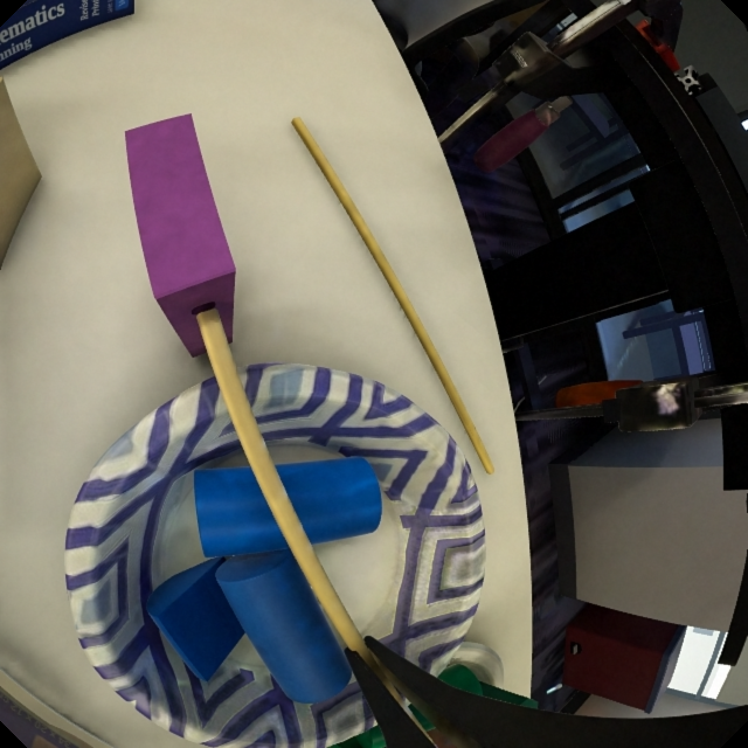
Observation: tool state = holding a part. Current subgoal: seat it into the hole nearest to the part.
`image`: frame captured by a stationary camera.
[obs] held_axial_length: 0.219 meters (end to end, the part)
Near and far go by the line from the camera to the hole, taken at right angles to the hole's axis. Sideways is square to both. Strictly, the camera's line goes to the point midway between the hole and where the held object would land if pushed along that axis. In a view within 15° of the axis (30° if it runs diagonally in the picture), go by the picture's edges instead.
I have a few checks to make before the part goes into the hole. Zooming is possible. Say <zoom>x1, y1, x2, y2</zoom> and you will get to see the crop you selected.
<zoom>150, 250, 320, 420</zoom>
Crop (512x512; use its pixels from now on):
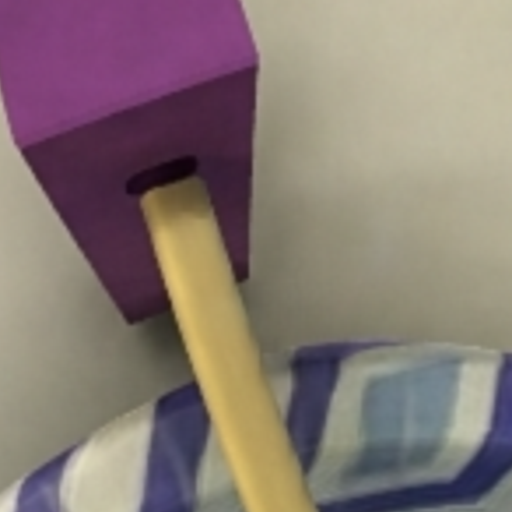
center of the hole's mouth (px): (162, 176)
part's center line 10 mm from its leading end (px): (211, 316)
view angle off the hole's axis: 73 deg
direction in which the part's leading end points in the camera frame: [-0.33, -0.94, -0.09]
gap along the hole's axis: 2.4 mm
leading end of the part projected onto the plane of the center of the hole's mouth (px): (162, 160)
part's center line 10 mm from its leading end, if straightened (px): (214, 314)
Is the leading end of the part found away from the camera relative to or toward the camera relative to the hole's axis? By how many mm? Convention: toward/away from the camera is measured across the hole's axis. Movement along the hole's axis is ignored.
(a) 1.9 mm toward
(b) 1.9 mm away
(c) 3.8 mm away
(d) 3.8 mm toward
d
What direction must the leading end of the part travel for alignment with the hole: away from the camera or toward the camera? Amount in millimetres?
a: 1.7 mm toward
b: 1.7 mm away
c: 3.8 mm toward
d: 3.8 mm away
d
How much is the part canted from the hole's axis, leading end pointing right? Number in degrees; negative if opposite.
2
